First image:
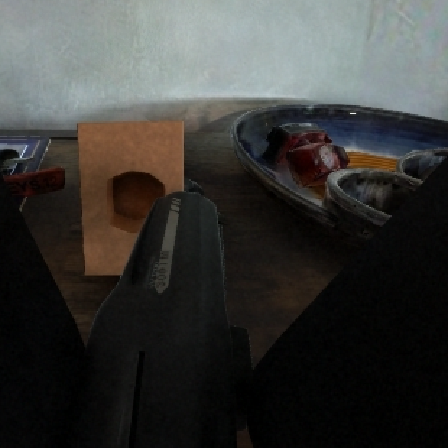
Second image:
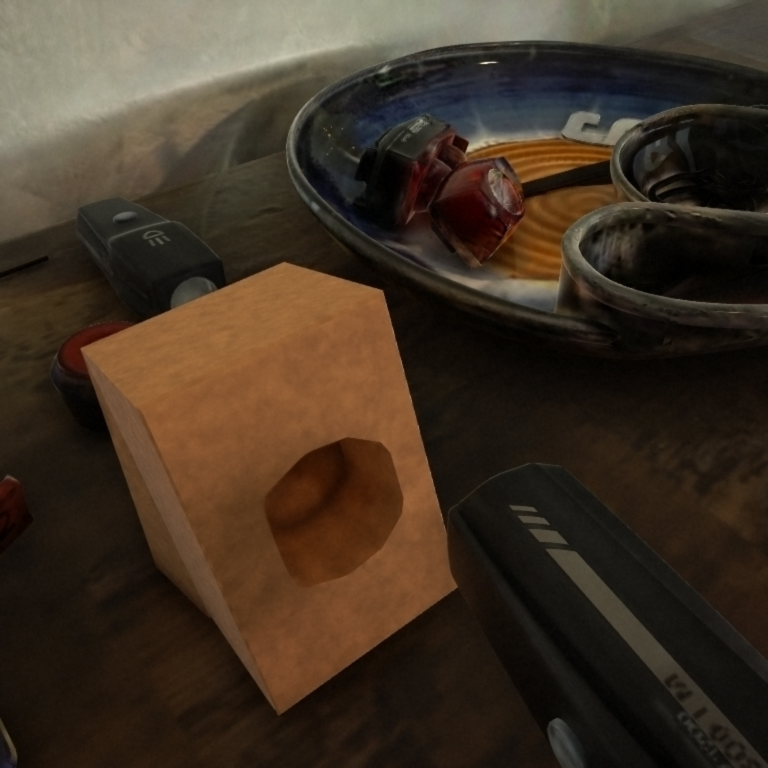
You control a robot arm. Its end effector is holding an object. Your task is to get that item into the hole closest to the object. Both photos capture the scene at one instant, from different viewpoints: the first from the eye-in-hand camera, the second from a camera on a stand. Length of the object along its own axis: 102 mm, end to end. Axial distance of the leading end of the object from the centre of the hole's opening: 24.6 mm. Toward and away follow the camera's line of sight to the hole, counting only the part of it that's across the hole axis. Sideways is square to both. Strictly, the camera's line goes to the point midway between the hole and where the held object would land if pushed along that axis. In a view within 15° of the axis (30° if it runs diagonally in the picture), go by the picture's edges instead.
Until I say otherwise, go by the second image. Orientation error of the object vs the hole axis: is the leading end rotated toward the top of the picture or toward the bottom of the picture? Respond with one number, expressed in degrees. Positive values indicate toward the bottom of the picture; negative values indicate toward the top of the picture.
-17

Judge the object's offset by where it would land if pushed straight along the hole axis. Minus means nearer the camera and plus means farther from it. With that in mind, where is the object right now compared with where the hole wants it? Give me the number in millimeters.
+12.5 mm

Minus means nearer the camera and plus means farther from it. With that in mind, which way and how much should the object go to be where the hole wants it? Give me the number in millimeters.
-12.5 mm
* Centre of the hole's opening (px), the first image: (134, 202)
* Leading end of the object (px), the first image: (183, 218)
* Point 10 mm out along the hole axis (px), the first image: (133, 206)
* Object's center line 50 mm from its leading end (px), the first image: (172, 311)
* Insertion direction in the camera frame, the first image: [0.02, -0.17, 0.99]
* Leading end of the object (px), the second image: (497, 515)
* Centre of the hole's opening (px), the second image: (335, 512)
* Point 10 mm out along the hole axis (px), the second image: (361, 533)
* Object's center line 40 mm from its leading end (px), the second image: (648, 700)
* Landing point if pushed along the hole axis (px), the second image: (420, 468)
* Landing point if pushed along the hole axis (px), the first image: (178, 205)

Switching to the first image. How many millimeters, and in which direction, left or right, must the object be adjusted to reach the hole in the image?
21.4 mm, left
